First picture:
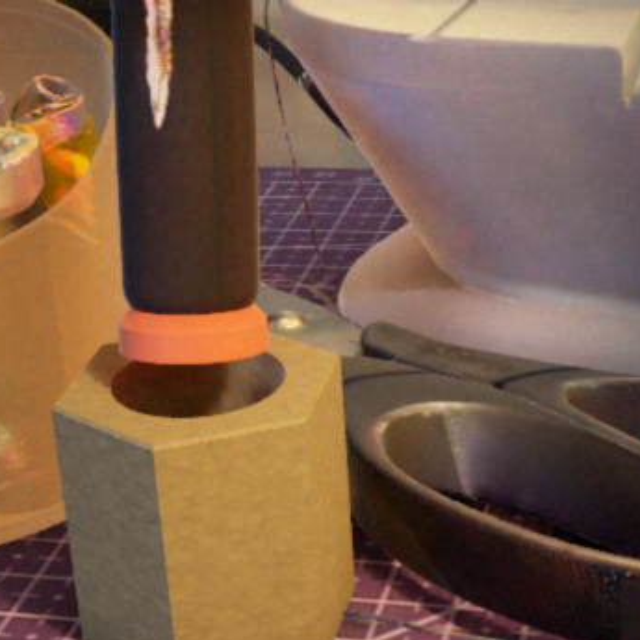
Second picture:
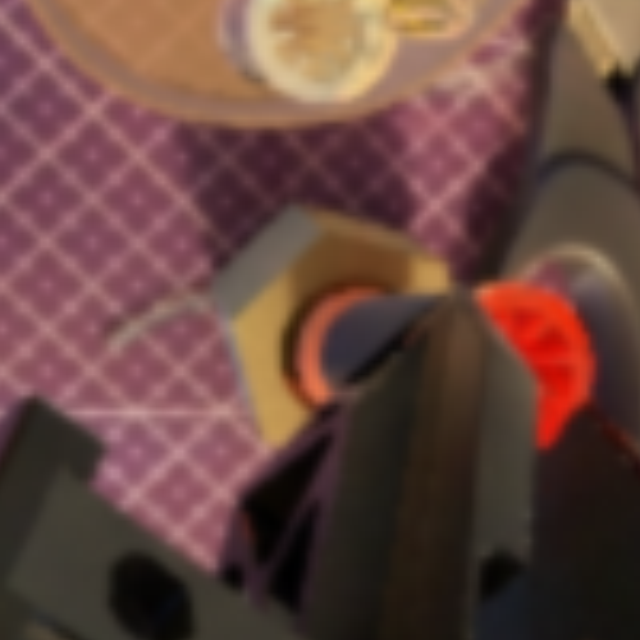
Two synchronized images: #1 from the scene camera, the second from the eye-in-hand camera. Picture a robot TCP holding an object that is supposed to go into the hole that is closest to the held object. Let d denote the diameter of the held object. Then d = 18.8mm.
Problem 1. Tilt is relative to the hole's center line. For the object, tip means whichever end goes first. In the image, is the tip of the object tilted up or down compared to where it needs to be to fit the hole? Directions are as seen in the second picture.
down

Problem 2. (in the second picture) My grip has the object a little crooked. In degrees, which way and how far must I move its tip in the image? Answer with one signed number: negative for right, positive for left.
-10°

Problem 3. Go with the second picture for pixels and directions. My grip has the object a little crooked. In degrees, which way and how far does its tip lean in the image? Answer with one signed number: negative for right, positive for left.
10°
